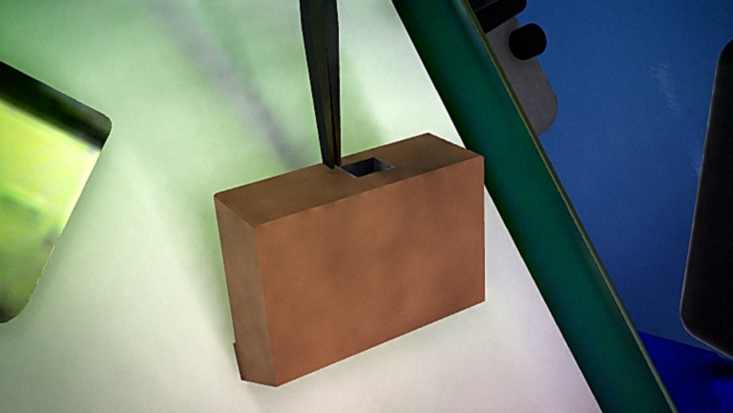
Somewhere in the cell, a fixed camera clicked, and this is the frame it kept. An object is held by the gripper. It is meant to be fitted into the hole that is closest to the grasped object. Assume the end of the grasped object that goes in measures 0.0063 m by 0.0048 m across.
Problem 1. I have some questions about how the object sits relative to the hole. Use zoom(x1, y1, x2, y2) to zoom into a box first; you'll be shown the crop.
zoom(250, 30, 460, 240)
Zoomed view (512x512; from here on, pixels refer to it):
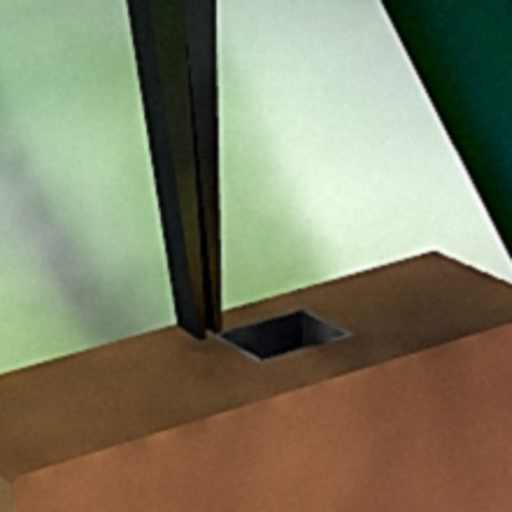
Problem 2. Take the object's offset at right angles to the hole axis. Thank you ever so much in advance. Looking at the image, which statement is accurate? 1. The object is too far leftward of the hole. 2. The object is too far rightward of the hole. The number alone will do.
1
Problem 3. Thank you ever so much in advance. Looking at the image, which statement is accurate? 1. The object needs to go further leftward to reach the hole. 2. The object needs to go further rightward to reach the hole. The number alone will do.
2
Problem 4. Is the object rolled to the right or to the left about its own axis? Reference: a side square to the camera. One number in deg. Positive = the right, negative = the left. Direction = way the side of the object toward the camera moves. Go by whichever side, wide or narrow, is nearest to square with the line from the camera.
29
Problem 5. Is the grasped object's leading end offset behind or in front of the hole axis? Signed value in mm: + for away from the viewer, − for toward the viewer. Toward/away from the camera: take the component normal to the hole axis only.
-1
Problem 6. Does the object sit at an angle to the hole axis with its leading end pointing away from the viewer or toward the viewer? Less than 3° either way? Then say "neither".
away
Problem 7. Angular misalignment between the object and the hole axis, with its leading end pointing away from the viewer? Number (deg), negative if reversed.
4
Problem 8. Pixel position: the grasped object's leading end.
[199, 329]
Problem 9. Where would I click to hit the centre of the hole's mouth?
[282, 334]
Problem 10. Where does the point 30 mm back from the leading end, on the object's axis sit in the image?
[176, 58]
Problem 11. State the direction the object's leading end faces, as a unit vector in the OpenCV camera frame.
[0.06, 0.88, 0.47]
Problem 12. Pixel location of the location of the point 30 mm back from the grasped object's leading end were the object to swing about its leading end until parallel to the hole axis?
[175, 52]
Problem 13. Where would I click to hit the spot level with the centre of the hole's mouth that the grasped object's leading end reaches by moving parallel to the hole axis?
[201, 344]
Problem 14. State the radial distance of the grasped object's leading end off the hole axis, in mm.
9 mm
